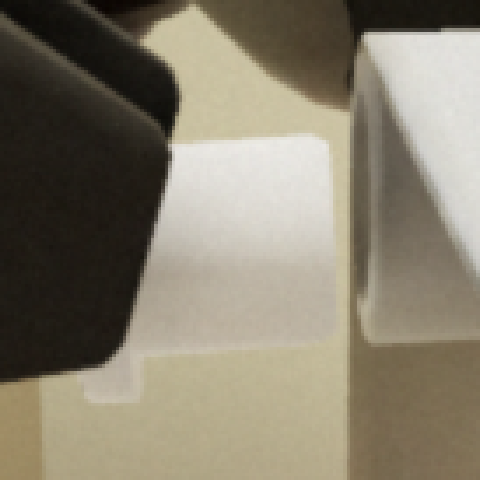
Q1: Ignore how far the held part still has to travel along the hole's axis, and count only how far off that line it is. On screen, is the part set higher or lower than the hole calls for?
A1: lower
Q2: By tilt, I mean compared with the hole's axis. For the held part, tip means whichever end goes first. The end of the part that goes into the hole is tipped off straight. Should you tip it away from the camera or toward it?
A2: away
